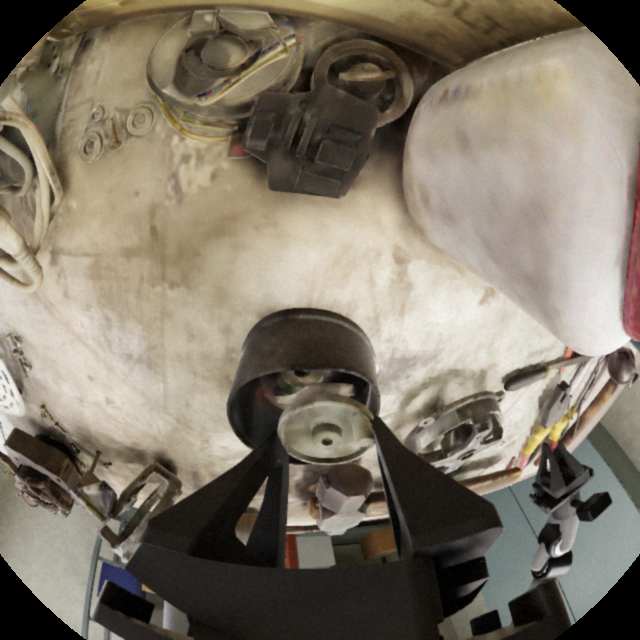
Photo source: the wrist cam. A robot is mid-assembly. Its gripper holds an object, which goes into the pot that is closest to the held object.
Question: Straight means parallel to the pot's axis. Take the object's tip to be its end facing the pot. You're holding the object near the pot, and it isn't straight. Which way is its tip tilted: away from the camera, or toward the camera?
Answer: away

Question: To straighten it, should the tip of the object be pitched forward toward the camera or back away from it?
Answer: The tip should be pitched forward toward the camera.

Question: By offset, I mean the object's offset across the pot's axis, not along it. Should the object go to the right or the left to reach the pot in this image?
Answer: The left

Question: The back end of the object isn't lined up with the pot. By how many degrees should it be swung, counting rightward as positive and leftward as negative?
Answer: +10°

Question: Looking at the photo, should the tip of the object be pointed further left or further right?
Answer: It should be pointed further left.

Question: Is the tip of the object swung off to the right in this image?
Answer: Yes.
